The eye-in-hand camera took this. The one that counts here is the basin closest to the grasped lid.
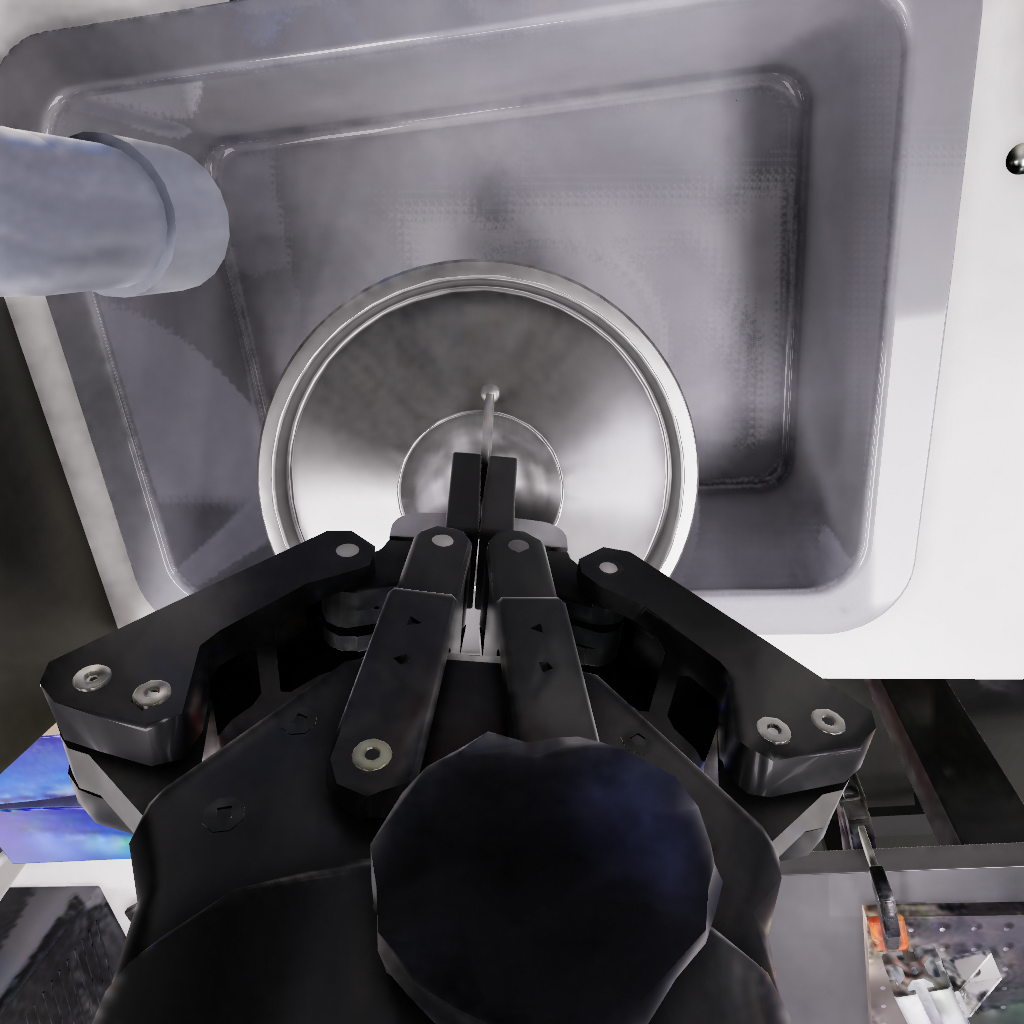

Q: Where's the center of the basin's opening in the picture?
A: [465, 356]
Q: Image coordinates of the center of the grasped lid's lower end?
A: [480, 483]
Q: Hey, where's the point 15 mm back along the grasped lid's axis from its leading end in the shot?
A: [481, 498]
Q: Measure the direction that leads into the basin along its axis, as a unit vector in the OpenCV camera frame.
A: [0.14, -0.39, 0.91]
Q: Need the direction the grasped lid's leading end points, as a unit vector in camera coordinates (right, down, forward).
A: [-0.04, -0.29, 0.96]
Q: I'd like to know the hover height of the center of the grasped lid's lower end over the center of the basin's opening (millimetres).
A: 18
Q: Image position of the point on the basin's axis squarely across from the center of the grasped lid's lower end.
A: [451, 369]
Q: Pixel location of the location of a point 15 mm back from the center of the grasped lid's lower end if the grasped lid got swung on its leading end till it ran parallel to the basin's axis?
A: [470, 503]
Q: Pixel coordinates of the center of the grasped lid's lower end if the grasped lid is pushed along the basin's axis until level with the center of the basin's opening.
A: [491, 462]
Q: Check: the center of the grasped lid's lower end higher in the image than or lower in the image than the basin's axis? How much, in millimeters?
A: 32 mm lower
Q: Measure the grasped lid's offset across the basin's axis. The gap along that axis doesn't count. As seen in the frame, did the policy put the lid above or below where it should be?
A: Below
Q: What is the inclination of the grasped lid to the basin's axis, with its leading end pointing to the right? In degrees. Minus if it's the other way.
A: -10.8
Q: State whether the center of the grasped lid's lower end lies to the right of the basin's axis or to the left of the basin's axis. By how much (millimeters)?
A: 7 mm right
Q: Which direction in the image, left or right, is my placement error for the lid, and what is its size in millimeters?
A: Right, 7 mm
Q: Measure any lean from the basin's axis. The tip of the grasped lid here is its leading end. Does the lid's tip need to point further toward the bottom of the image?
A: No
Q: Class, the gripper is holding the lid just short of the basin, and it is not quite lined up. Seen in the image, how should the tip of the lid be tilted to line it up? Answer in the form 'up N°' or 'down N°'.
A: up 6.1°
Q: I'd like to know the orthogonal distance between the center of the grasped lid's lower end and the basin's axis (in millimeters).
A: 33
